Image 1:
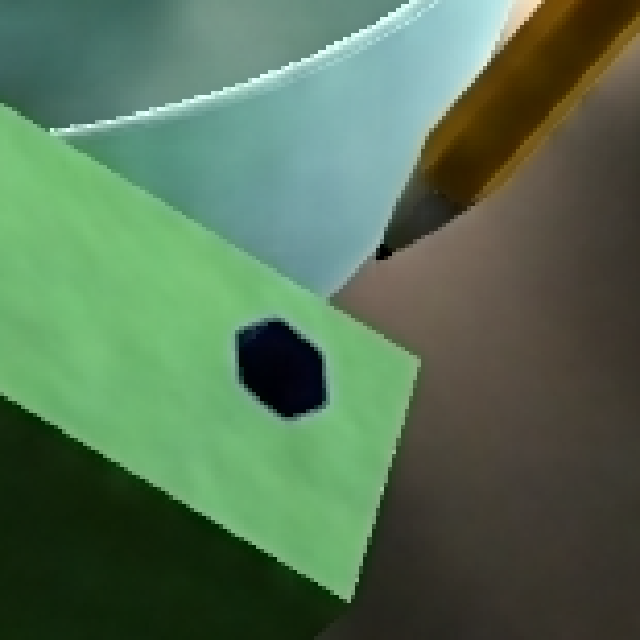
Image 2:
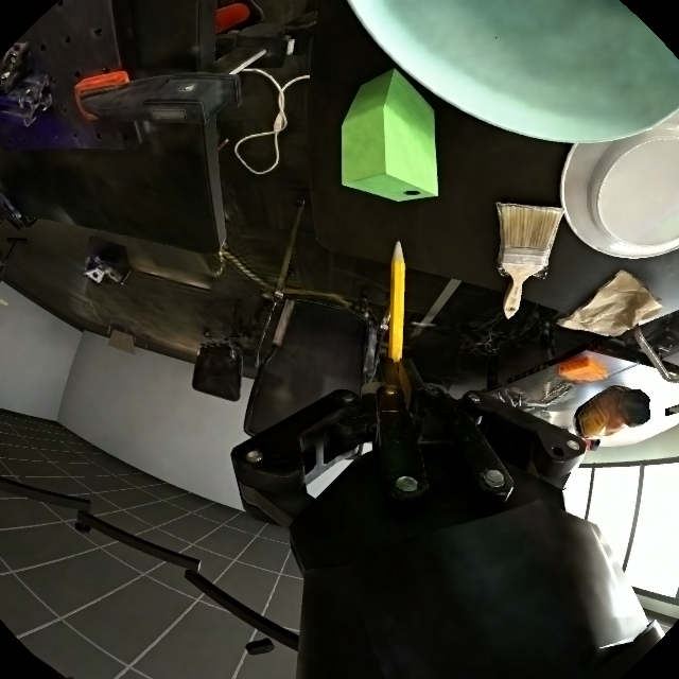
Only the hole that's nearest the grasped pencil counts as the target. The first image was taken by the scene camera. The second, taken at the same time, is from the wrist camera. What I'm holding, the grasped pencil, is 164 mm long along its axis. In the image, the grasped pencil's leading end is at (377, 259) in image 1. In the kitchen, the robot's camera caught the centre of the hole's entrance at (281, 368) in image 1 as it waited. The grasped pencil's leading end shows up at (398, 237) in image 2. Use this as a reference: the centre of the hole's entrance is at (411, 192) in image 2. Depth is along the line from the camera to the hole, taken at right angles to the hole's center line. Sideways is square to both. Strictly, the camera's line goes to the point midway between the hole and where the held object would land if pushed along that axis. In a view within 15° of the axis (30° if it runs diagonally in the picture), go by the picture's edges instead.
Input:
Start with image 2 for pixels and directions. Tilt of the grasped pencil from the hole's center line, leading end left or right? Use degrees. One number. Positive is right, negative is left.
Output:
0
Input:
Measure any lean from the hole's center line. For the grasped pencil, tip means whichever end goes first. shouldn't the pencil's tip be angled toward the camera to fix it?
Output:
yes
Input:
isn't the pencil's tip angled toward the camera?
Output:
no
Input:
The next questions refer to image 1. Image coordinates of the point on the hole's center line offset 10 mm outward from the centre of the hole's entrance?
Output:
(340, 317)
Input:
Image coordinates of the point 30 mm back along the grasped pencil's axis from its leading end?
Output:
(554, 58)
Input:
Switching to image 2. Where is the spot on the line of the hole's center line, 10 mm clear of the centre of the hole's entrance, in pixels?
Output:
(412, 209)
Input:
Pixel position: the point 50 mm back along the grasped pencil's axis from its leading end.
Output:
(396, 326)
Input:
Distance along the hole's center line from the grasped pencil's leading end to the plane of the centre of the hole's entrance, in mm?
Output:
26.1 mm
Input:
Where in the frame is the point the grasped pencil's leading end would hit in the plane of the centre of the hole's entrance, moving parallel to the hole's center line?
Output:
(397, 192)
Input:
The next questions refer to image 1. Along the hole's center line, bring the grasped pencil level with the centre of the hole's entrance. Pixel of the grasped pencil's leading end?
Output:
(220, 396)
